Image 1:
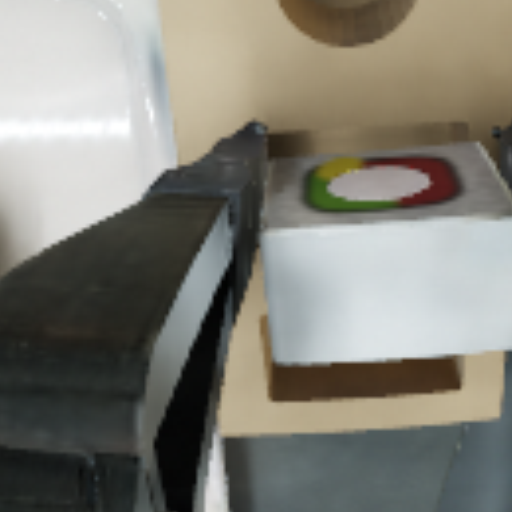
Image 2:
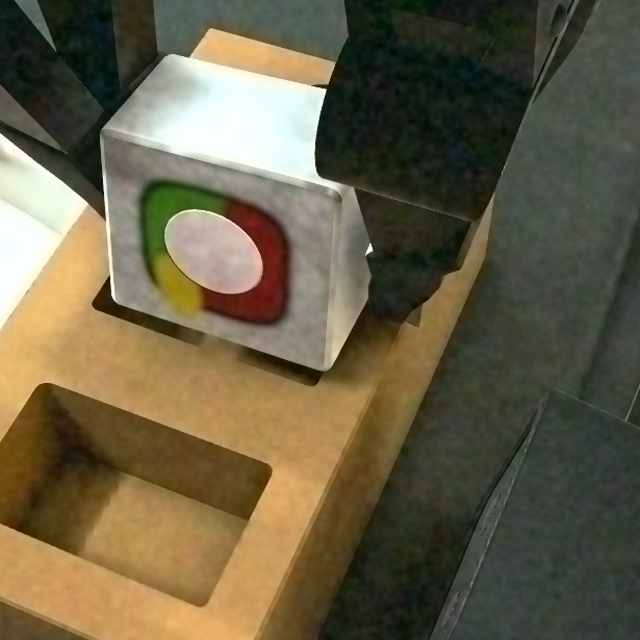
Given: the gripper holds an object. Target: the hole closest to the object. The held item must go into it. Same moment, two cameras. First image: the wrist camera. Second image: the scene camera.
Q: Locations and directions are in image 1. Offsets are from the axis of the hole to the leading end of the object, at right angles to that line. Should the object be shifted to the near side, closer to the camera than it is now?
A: Yes
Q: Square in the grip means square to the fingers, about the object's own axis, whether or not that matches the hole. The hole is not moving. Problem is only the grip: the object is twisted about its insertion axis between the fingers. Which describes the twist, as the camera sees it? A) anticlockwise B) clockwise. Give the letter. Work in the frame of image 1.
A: A
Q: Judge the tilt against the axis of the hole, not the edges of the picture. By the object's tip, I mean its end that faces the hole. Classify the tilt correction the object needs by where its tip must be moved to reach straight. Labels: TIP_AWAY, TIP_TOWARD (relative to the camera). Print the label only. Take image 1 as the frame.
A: TIP_TOWARD
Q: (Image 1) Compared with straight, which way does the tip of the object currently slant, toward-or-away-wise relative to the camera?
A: Away from the camera
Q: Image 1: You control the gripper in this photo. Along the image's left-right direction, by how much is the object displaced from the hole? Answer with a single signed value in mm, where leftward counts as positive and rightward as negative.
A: -3.4 mm
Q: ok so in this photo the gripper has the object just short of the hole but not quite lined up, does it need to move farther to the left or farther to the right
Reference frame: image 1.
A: farther to the left
